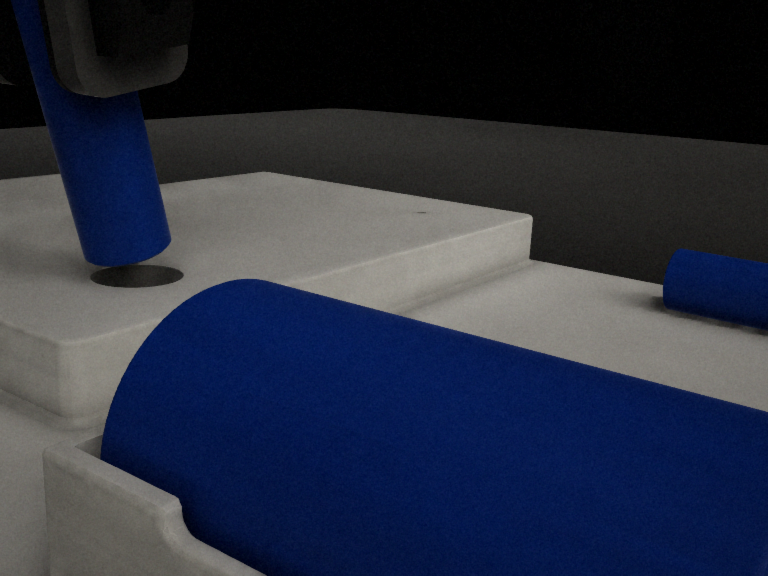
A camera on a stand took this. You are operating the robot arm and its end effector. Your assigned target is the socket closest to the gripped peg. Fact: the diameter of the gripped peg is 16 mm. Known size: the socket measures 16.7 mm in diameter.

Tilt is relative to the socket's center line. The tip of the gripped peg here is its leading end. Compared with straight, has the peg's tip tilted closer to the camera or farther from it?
Farther from the camera.
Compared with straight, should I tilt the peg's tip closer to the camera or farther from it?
Closer to the camera.
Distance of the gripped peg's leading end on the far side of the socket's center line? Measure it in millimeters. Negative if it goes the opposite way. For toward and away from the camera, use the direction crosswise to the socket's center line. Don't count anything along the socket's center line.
-1
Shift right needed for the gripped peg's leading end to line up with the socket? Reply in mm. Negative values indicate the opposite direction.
1
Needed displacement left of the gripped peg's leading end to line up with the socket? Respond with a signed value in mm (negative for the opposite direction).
-1
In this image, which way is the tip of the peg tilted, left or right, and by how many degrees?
Right, 11 degrees
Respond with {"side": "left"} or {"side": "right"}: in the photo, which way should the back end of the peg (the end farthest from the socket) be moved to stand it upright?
{"side": "right"}
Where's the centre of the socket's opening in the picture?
(137, 275)
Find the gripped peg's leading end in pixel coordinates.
(128, 248)
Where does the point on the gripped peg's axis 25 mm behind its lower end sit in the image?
(95, 118)
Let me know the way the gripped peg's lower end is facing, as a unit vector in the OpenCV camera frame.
[0.10, 0.88, 0.46]
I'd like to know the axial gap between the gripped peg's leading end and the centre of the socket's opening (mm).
5 mm
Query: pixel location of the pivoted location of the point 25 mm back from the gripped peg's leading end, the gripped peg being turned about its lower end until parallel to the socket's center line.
(123, 112)
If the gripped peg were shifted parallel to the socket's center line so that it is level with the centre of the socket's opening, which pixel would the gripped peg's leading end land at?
(129, 276)
